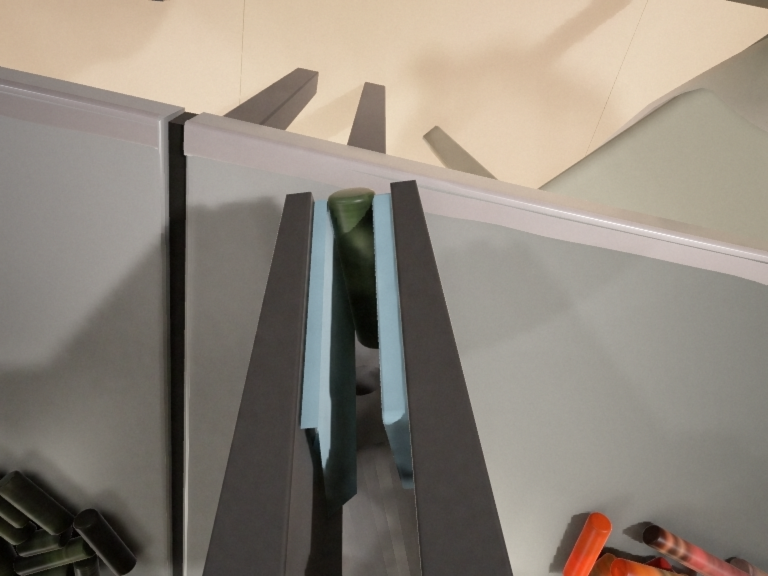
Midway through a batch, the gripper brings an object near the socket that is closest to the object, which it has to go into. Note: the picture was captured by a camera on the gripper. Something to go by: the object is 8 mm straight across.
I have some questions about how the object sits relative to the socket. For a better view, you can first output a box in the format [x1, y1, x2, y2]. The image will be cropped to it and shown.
[230, 220, 490, 480]
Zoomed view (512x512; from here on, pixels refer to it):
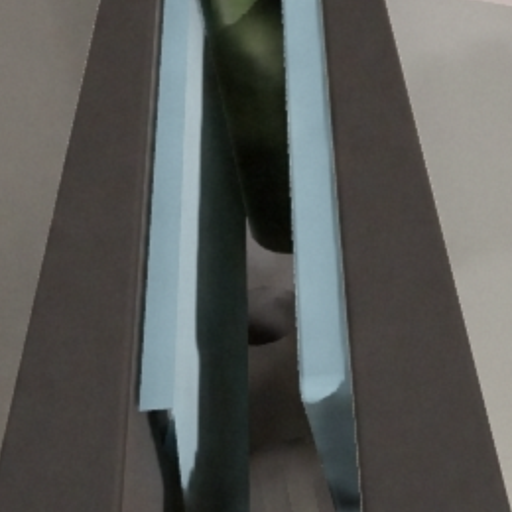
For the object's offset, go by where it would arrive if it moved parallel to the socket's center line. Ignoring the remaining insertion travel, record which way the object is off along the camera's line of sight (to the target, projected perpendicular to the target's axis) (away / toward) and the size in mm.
Away, 1.8 mm
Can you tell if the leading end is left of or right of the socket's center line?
right
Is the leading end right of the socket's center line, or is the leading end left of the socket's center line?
right
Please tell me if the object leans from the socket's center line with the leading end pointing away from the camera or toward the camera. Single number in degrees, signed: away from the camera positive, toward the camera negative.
+9
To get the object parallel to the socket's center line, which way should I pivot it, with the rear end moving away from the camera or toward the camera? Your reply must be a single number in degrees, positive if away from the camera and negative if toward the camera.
+9
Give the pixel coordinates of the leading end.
(291, 236)
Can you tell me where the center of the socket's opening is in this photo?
(260, 314)
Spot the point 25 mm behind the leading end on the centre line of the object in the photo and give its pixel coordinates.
(255, 34)
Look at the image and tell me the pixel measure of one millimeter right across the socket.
9.5
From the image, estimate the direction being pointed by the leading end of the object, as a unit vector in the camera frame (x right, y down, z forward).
[0.12, 0.77, 0.62]
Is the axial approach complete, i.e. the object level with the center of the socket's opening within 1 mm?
no
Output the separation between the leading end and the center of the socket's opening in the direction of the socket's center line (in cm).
0.79 cm
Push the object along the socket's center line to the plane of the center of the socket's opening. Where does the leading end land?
(302, 295)
